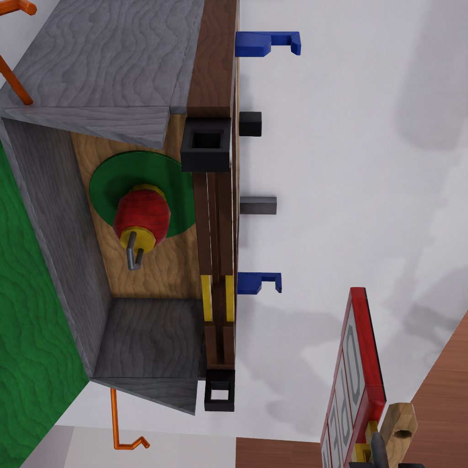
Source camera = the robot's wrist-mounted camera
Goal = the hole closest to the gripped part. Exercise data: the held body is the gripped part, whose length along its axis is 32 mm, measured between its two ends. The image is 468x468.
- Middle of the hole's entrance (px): [402, 434]
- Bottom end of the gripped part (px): [375, 432]
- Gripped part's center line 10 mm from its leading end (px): [380, 460]
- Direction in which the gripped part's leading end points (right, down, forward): [0.02, -0.74, 0.67]
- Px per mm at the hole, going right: 2.8
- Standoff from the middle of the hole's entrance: 1.6 mm
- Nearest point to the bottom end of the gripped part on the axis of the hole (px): [403, 438]
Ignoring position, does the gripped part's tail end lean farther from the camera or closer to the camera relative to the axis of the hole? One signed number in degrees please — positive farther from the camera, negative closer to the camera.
4
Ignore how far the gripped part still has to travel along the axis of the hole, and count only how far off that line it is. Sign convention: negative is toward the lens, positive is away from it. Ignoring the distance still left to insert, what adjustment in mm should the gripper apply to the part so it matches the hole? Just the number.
7.3
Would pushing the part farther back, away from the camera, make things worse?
No
